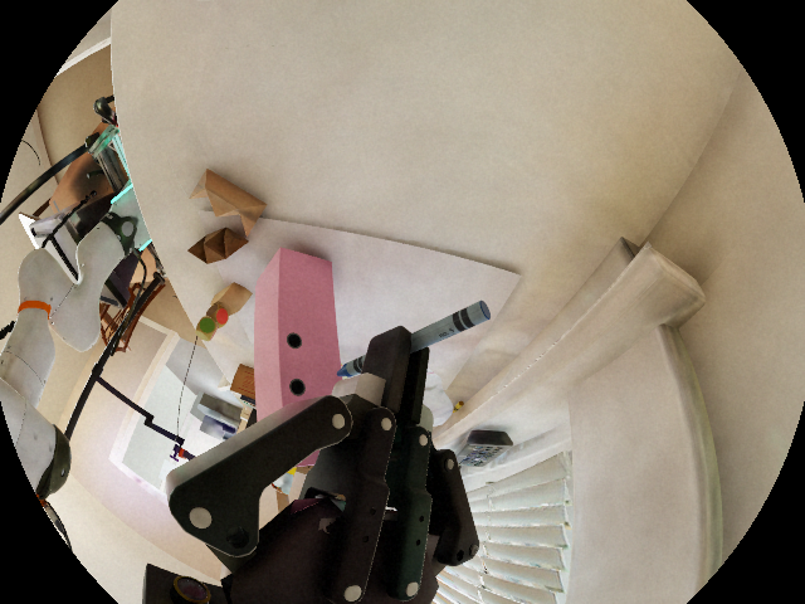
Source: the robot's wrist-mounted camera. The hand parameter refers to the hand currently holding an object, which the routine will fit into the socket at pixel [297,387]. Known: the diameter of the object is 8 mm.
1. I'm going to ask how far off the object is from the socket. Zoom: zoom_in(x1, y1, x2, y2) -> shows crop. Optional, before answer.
zoom_in(280, 320, 410, 450)
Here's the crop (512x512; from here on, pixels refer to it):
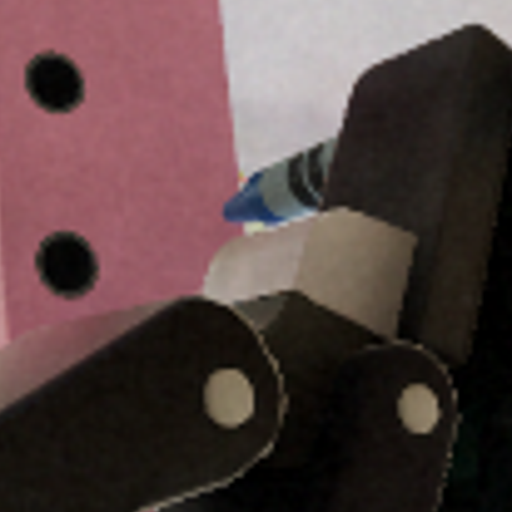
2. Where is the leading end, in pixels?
[227, 214]
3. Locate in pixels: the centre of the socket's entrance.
[67, 264]
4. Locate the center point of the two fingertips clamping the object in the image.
[469, 90]
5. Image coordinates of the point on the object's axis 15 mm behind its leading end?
[293, 187]
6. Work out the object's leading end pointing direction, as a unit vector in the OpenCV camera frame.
[-0.74, 0.41, 0.54]
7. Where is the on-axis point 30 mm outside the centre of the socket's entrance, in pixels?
[156, 227]
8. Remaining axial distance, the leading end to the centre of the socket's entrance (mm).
29.3 mm
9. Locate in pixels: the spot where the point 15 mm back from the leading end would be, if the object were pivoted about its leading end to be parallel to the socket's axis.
[286, 190]
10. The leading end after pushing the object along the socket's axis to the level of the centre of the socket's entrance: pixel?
[133, 252]
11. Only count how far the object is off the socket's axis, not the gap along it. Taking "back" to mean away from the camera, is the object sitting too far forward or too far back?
too far back
